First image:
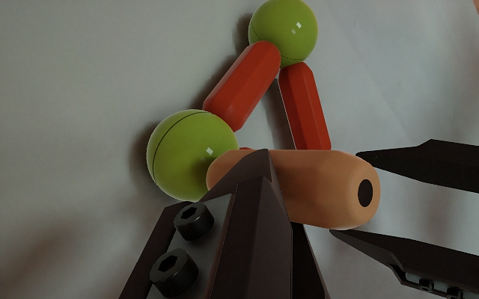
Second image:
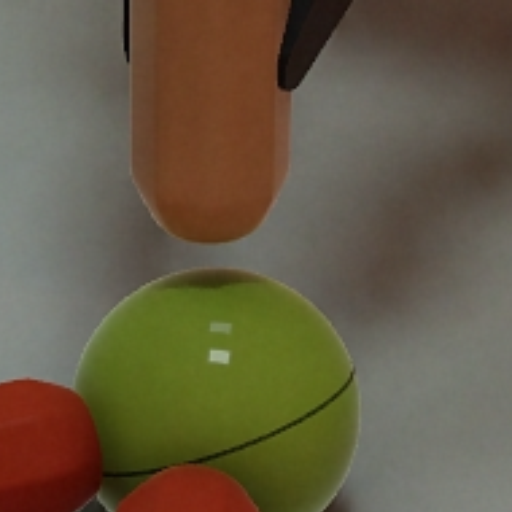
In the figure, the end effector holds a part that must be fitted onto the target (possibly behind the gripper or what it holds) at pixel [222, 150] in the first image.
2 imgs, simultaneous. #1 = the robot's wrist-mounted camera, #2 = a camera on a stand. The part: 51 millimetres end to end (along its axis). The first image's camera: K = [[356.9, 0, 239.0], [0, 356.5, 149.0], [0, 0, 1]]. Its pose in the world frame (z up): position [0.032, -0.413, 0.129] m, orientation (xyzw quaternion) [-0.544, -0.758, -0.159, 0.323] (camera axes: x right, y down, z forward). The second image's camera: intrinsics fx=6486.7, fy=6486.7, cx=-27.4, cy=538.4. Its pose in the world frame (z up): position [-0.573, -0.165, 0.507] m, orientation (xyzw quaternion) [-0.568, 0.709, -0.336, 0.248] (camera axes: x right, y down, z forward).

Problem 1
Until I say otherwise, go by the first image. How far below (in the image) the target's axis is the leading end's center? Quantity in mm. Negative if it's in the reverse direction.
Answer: 8.9

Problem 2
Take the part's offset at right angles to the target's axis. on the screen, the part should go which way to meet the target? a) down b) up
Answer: b

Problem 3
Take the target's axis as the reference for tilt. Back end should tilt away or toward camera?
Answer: away

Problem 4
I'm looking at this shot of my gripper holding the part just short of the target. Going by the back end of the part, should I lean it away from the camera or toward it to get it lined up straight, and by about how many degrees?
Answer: Away from the camera, 1.9°

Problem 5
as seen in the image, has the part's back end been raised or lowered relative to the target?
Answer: it's been lowered.

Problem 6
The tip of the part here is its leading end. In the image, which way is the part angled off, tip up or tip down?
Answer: Tip up

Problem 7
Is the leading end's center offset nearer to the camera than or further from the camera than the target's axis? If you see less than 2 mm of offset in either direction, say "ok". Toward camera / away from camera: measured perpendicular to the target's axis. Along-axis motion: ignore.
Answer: Nearer
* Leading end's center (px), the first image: x=221, y=177
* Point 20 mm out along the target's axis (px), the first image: x=264, y=143
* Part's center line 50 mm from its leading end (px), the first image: x=363, y=192
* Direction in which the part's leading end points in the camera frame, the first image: [-0.65, 0.00, 0.76]
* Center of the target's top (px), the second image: x=223, y=298
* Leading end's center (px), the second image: x=209, y=218
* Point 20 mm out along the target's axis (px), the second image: x=233, y=162
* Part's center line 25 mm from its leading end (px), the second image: x=211, y=33
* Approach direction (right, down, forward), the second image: [-0.03, 0.76, 0.65]
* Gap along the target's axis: 4.0 mm
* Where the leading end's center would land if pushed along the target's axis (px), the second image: x=207, y=245
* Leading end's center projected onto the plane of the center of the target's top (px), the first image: x=214, y=178
